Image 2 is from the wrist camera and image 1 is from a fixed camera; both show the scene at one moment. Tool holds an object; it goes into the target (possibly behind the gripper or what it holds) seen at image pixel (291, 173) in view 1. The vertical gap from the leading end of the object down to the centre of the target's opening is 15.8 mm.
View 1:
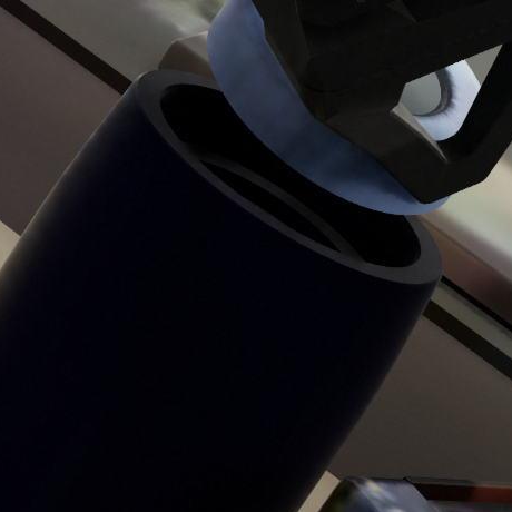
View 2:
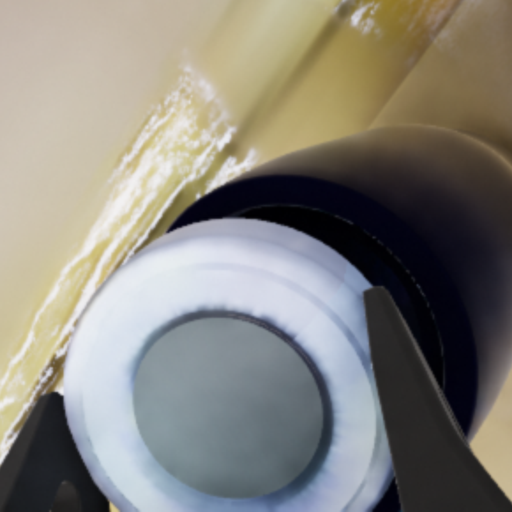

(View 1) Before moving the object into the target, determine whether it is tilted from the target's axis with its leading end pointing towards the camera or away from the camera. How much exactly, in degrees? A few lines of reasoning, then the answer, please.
Leading end at (333, 105)
10 mm back along its center line: (360, 70)
If it were straight, that would be at (360, 65)
The difference has a component of 2.8 px towards the camera
At about 1.19 px/mm, that's 2.8 / 1.19 = 2.4 mm
Its tail end leans asin(2.4 / 10) = 14° that way, so its leading end points away from the camera
=> 14° away
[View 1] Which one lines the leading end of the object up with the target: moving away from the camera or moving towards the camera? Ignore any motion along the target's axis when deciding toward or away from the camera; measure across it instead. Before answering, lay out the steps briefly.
View 1: leading end at (333, 105), target at (291, 173)
View 2: leading end at (241, 375), target at (288, 356)
Let g be the gap along the axis, d the offset away from view 1's camera, and s the offset to the right in view 1
s ≈ -0.3 mm
In view 1 it looks 16.1 mm out along the axis: 0.96 g + 0.29 d = 16.1
In view 2 it looks -3.0 mm across the axis (down is positive): -0.95 d - 0.31 s = -3.0
Solving: g = 15.8 mm, d = 3.3 mm
=> towards
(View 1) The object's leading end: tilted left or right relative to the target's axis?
left
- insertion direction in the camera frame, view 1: [-0.51, 0.78, 0.37]
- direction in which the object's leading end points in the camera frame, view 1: [-0.50, 0.65, 0.57]
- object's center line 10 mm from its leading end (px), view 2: (230, 398)
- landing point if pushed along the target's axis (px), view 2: (274, 348)
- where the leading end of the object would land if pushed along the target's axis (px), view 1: (292, 168)
